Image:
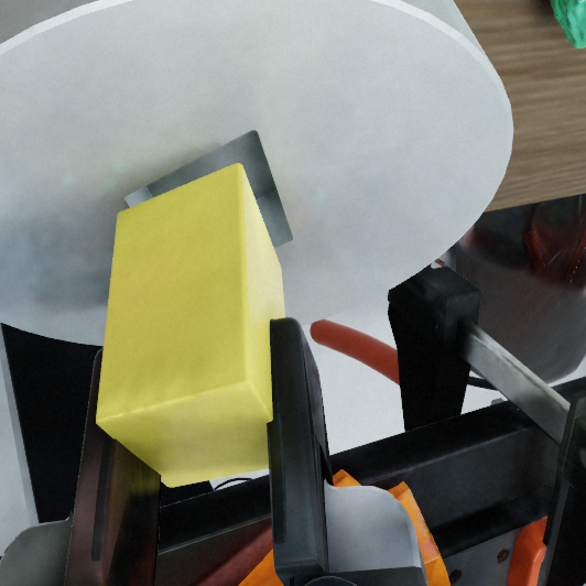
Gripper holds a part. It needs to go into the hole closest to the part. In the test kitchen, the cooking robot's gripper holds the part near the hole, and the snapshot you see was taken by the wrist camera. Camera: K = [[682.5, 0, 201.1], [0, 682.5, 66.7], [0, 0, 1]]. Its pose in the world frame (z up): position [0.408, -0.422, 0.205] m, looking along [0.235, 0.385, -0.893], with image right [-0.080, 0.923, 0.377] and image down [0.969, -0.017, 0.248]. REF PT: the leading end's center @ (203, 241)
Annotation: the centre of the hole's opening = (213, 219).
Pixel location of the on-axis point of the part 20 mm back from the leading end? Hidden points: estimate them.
(204, 337)
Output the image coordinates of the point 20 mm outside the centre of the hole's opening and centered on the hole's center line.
(227, 310)
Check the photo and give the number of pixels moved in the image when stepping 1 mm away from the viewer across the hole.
2.6
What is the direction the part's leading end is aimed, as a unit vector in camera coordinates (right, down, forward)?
[-0.01, -0.71, 0.71]
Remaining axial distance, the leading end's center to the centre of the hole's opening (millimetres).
4.6 mm
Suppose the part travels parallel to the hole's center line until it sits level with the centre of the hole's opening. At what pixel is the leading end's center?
(200, 221)
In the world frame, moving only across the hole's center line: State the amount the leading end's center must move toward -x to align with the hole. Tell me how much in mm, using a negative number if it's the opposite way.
0.6
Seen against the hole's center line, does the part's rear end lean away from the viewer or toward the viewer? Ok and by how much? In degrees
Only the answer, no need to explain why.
0°
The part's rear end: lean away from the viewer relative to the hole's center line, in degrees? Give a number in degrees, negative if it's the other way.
0
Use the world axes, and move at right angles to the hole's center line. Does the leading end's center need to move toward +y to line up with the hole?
yes
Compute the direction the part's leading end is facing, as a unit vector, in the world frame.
[-0.52, 0.28, -0.81]
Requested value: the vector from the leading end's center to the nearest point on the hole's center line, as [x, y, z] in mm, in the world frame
[-0.6, 2.6, 0.9]
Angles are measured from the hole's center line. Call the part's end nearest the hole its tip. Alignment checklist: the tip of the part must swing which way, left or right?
left
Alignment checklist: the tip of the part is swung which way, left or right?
right
